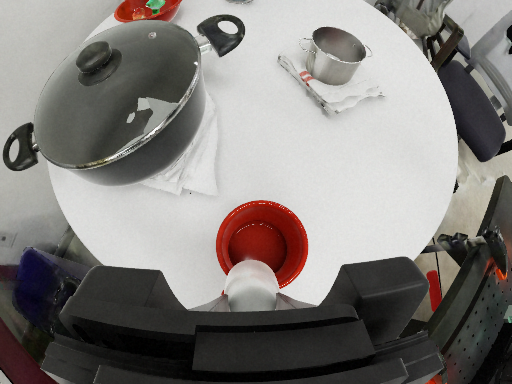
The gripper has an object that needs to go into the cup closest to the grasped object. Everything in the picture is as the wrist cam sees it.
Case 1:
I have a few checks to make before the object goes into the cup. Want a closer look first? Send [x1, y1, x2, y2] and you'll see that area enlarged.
[80, 114, 350, 384]
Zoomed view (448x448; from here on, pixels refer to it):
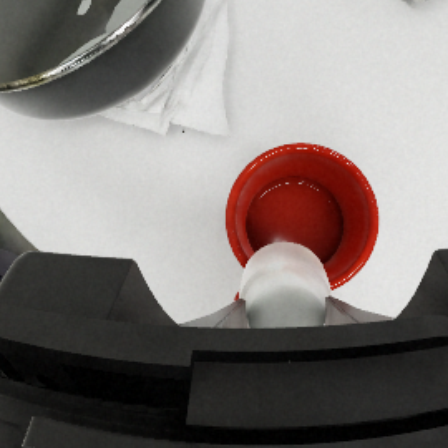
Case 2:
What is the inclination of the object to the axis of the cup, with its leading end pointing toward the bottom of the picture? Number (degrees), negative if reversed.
-12
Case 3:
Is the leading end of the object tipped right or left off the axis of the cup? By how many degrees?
right, 1°
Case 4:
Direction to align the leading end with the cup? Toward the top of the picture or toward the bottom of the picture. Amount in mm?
up, 35.9 mm
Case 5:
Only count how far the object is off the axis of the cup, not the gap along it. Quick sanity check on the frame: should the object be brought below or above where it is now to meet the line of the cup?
Above
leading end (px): [284, 281]
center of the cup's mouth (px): [304, 218]
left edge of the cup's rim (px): [232, 217]
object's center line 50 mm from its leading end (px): [286, 316]
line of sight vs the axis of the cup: 6°
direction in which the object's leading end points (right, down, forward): [-0.04, 0.08, 1.00]
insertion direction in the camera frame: [-0.06, 0.28, 0.96]
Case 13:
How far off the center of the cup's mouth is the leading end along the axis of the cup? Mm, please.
Unclear when looking along the axis: roughly 0 to 23 mm. A side view would help.
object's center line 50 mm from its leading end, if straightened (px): [289, 292]
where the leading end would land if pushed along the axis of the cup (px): [283, 279]
